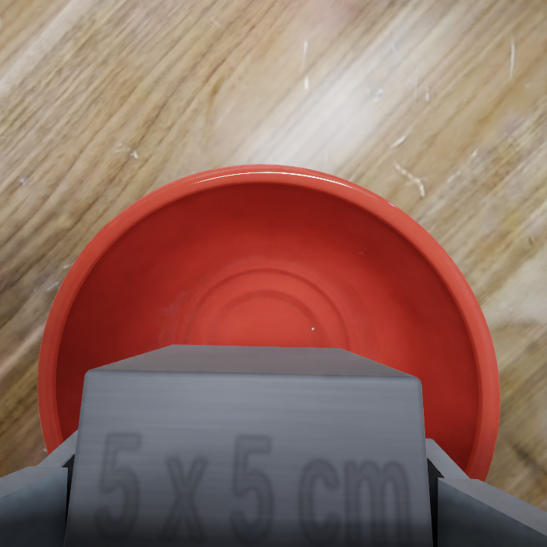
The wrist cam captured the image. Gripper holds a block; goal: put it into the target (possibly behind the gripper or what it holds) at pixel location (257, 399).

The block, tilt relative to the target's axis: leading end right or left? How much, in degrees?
left, 2 deg
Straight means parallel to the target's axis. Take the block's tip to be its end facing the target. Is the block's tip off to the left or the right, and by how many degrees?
The left, 2°
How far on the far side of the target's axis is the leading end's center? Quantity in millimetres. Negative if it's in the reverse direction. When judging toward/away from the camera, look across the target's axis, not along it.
2.8
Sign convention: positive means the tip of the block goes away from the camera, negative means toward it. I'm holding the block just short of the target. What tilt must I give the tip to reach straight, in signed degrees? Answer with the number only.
-14
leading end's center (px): (254, 439)
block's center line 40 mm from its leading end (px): (250, 518)
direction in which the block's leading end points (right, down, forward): [0.00, 0.20, 0.98]
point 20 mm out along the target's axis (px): (251, 432)
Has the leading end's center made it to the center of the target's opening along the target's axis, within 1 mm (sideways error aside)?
no
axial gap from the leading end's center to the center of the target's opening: 18.4 mm
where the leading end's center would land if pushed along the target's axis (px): (259, 408)
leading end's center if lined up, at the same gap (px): (252, 429)
